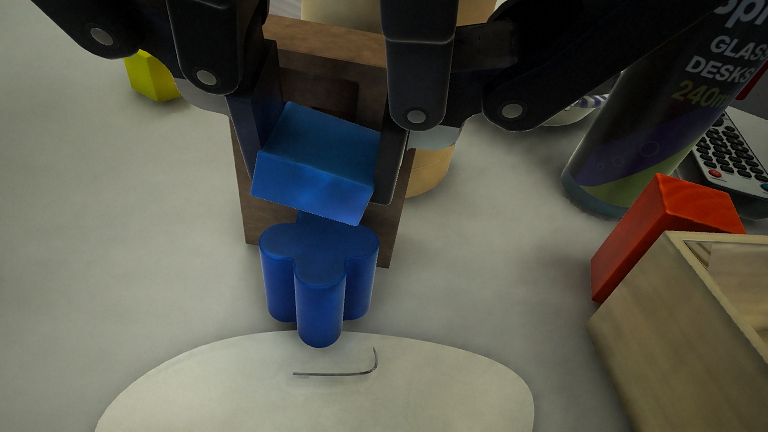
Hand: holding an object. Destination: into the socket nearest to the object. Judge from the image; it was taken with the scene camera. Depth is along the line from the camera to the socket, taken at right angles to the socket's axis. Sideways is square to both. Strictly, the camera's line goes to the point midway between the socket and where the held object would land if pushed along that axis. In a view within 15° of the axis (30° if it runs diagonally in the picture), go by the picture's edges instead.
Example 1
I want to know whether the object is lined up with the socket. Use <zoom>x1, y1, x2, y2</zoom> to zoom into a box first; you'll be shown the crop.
<zoom>210, 0, 550, 340</zoom>
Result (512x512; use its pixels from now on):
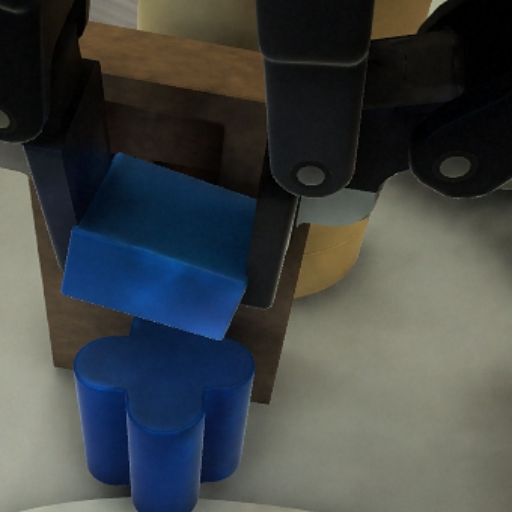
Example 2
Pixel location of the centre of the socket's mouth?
(140, 151)
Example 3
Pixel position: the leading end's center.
(182, 205)
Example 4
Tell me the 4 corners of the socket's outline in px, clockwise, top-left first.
(56, 91), (225, 122), (217, 204), (64, 177)
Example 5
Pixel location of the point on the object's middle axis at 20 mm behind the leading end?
(164, 259)
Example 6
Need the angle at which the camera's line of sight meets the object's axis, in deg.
34 deg
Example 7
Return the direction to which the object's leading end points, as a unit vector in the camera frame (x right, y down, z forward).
[0.09, -0.67, 0.73]
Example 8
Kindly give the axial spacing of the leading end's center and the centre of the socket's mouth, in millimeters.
10 mm
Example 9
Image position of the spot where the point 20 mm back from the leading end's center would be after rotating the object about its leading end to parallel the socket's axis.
(161, 259)
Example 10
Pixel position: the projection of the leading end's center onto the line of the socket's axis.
(129, 171)
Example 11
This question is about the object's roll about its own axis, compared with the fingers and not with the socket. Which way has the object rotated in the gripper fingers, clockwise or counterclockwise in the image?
Clockwise
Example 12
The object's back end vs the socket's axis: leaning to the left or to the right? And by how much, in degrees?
Right, 1 deg
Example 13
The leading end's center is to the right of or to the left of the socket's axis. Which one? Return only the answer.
Right
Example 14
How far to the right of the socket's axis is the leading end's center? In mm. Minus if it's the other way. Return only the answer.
+13
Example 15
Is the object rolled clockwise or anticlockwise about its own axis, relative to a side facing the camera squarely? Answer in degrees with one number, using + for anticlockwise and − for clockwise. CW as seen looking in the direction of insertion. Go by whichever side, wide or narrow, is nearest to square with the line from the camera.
+2
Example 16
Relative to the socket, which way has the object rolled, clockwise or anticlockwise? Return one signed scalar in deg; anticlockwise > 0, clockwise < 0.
-11
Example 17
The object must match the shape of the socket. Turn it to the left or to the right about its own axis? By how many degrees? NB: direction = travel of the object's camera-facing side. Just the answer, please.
Left, 11 deg
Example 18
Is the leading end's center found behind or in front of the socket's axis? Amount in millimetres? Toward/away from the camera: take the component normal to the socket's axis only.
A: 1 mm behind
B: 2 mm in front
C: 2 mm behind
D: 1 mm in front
C
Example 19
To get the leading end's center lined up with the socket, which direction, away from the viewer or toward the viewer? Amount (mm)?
Toward, 2 mm
